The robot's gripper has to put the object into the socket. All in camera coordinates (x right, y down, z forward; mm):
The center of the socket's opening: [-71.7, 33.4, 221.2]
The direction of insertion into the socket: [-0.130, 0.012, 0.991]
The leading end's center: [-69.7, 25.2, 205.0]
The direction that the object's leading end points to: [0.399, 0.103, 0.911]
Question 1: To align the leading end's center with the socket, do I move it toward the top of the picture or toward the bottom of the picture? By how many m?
Down, 0.0080 m
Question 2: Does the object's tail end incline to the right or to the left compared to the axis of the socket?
Left
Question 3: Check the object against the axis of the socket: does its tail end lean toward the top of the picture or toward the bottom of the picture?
Up
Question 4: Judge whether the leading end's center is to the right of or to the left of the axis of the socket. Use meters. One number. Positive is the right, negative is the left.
-0.0001
